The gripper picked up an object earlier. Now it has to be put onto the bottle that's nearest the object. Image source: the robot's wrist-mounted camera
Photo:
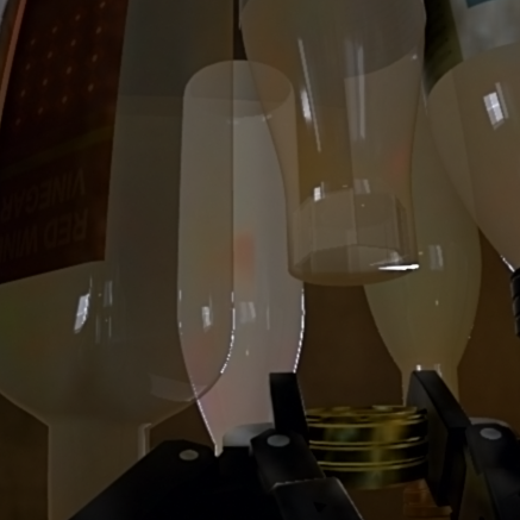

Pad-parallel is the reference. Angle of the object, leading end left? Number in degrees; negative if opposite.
+1
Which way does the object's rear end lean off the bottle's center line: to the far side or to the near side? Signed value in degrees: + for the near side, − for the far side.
-8
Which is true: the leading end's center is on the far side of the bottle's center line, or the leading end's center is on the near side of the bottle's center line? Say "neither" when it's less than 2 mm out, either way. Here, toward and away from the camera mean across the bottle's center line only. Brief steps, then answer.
Leading end at (361, 410), bottle at (353, 267)
Gap along the axis ≈ 33.6 mm
Pushed straight on, it lands at (355, 284)
Its miss has a component of 16.5 px to the far side
Scale that way ≈ 1.11 px/mm
Offset = 16.5 / 1.11 = 14.9 mm
Answer: Far side
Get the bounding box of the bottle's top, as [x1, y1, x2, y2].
[287, 245, 418, 286]
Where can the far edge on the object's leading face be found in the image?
(361, 406)
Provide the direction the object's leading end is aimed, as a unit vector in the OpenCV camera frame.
[-0.02, -0.99, 0.11]
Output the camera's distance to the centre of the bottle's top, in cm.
15.2 cm
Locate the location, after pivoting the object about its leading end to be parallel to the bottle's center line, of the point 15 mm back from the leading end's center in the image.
(363, 468)
